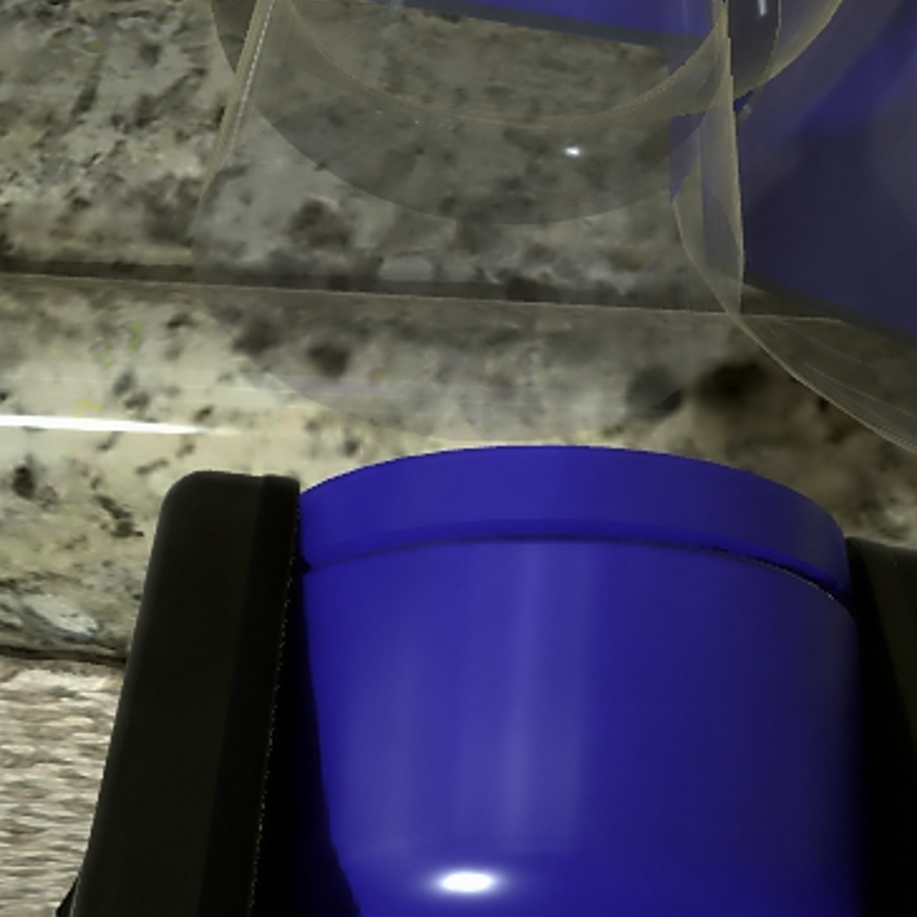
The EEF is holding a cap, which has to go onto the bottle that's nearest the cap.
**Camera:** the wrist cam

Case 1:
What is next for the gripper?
Swing the cap's rear end 10° closer to the camera, pivoting on its leading end. Move the cap 5.4 mm left and 16.4 mm closer to the camera. Then push it straight on.
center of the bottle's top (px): (469, 289)
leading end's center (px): (557, 558)
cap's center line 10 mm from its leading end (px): (553, 751)
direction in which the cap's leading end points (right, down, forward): [0.01, -0.86, 0.51]
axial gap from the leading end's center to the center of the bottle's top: 4.8 mm
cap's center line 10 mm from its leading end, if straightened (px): (549, 740)
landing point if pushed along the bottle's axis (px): (561, 482)
